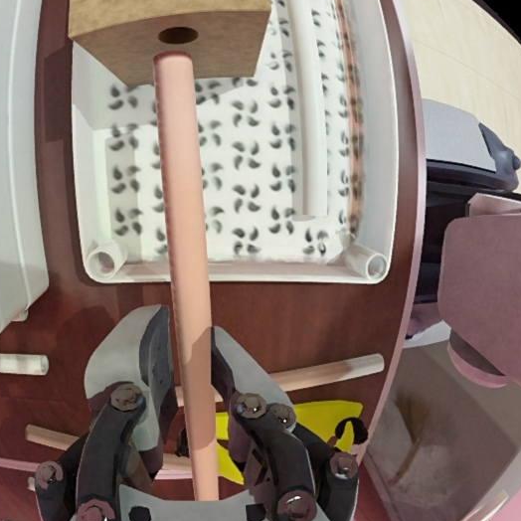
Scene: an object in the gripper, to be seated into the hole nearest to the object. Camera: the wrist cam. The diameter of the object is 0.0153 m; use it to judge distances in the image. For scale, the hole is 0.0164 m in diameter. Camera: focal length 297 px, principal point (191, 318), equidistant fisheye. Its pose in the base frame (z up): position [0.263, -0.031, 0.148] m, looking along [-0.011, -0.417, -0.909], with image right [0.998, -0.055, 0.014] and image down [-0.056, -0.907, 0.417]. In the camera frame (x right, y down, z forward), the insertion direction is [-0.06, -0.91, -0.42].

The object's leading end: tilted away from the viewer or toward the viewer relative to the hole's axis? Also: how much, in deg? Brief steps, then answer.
If it were straight, the object would be seen about 65° from end-on
It's seen about 61° from end-on
Its rear end leans 65 - 61 = 4° toward the viewer, so its leading end points away from the viewer
=> away, 4°
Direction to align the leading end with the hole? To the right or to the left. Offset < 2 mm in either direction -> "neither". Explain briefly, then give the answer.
Leading end at (172, 59), hole at (178, 35)
Gap along the axis ≈ 11.6 mm
Pushed straight in, it lands at (170, 36)
Its miss has a component of 7.4 px to the left
Scale that way ≈ 2.51 px/mm
Offset = 7.4 / 2.51 = 2.9 mm
=> right
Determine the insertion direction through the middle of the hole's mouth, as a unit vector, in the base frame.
[0.00, 1.00, 0.00]
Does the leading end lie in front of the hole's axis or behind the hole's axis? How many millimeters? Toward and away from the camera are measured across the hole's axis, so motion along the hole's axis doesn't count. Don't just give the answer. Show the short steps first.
Leading end at (172, 59), hole at (178, 35)
Gap along the axis ≈ 11.6 mm
Pushed straight in, it lands at (170, 36)
Its miss has a component of 0.3 px away from the viewer
Scale that way ≈ 1.07 px/mm
Offset = 0.3 / 1.07 = 0.3 mm
=> behind, 0.3 mm
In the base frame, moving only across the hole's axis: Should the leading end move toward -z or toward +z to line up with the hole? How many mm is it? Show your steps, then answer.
Move to the right ≈ 2.9 mm, along [1.00, 0.00, -0.01]
Move away from the viewer ≈ -0.3 mm, along [-0.01, 0.00, -1.00]
z: 2.9 × -0.01 + -0.3 × -1.0 = 0.3 mm
=> +z, 0.3 mm
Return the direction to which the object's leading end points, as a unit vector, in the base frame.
[-0.02, 1.00, -0.06]
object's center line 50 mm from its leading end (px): (181, 172)
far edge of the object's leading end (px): (172, 67)
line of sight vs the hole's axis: 60°
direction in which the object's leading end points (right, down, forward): [-0.07, -0.93, -0.36]
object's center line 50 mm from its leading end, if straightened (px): (179, 173)
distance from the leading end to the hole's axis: 2.9 mm
